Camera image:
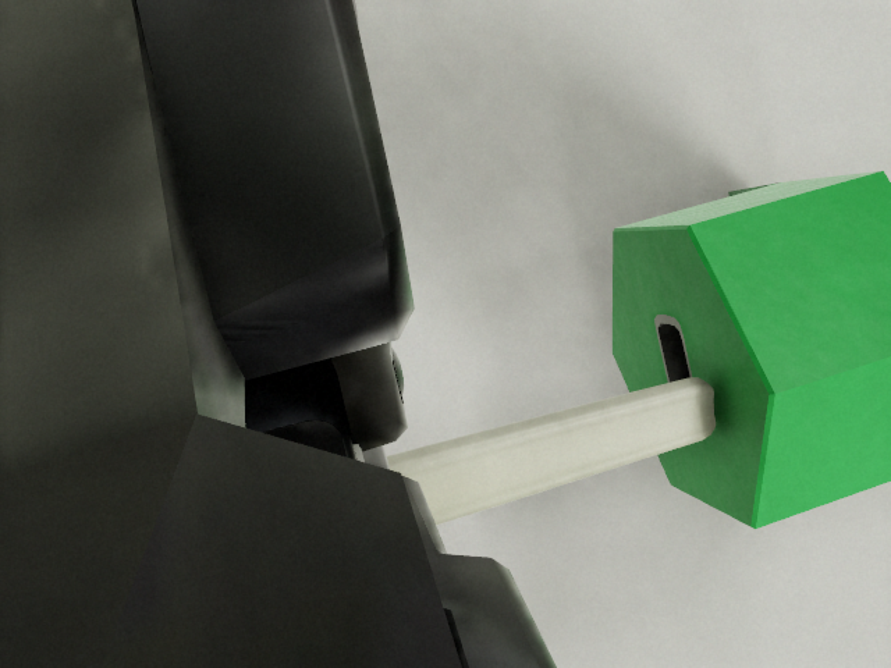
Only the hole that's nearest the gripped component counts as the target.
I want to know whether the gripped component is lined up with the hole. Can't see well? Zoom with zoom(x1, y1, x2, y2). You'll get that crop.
zoom(500, 260, 850, 610)
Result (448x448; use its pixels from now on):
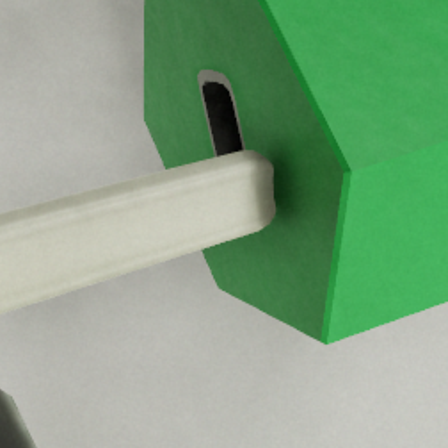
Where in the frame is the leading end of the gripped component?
[269, 185]
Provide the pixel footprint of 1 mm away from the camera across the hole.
3.1
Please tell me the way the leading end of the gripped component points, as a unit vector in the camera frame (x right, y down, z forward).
[0.95, -0.25, 0.20]
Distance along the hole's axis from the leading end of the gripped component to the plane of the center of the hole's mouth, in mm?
1 mm
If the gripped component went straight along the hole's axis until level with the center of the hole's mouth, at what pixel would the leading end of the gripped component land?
[274, 184]
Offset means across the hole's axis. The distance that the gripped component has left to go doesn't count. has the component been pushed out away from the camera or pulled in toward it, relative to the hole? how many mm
pulled in toward the camera, 9 mm
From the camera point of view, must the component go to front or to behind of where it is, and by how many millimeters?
To behind, 9 mm
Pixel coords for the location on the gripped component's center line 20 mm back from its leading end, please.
[119, 229]
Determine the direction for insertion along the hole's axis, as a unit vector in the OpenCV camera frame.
[0.94, -0.27, 0.20]
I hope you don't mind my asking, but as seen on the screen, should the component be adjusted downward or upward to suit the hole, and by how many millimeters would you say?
Upward, 7 mm
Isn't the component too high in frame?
No
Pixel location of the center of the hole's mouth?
[227, 141]
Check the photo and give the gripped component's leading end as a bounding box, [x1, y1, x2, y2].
[261, 148, 278, 222]
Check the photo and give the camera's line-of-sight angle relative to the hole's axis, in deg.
66.4
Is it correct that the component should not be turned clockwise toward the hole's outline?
Yes
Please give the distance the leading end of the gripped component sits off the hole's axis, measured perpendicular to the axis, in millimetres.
11
